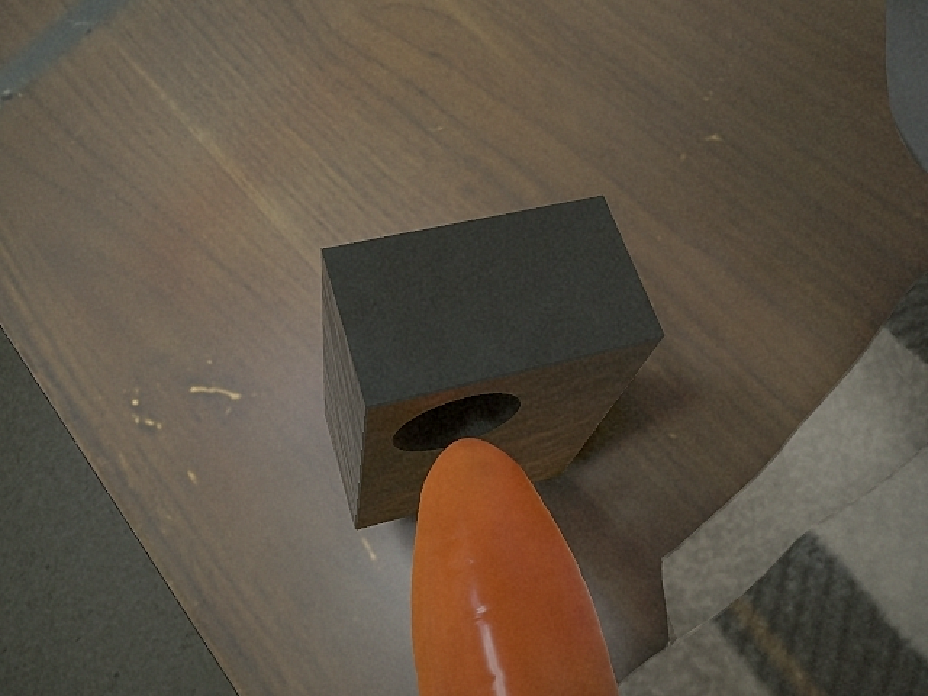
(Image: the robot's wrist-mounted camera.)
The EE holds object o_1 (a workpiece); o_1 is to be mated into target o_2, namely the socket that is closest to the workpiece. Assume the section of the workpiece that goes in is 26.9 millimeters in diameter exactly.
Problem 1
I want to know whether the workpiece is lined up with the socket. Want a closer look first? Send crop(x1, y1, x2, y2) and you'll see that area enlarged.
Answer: crop(220, 216, 700, 696)
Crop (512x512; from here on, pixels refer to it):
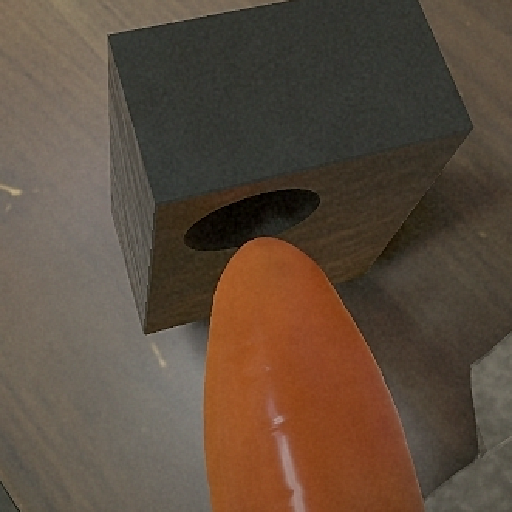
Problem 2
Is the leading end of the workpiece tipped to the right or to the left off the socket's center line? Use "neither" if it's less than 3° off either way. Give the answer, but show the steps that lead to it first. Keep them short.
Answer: Leading end at (259, 239)
30 mm back along its center line: (290, 384)
If it were straight, that would be at (304, 380)
The difference has a component of 14.7 px to the left
At about 5.15 px/mm, that's 14.7 / 5.15 = 2.9 mm
Its back end leans asin(2.9 / 30) = 6° that way, so its leading end points to the right
Final answer: Right
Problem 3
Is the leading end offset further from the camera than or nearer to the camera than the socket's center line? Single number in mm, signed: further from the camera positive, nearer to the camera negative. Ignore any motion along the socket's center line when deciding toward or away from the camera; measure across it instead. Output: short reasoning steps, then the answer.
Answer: Leading end at (259, 239), socket at (252, 221)
Gap along the axis ≈ 5.7 mm
Pushed straight in, it lands at (251, 214)
Its miss has a component of 7.2 px nearer to the camera
Scale that way ≈ 1.48 px/mm
Offset = 7.2 / 1.48 = 4.9 mm
Final answer: -4.9
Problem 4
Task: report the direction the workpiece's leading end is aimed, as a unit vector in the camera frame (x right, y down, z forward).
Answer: [-0.20, -0.90, 0.39]
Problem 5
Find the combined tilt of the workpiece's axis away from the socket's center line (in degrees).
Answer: 5°
